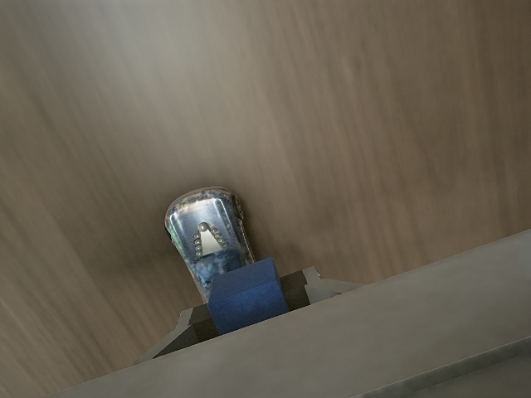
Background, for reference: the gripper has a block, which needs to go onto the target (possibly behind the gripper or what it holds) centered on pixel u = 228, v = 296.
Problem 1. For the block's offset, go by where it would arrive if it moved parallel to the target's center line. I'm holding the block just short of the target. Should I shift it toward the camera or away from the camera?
I should shift it away from the camera.
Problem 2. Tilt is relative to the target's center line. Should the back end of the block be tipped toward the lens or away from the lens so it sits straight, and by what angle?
Away from the lens, 13°
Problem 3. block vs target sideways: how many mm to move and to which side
10.2 mm, left
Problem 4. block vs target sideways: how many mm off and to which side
10.2 mm, right
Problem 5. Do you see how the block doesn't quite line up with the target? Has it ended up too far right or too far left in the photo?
It's ended up too far right.
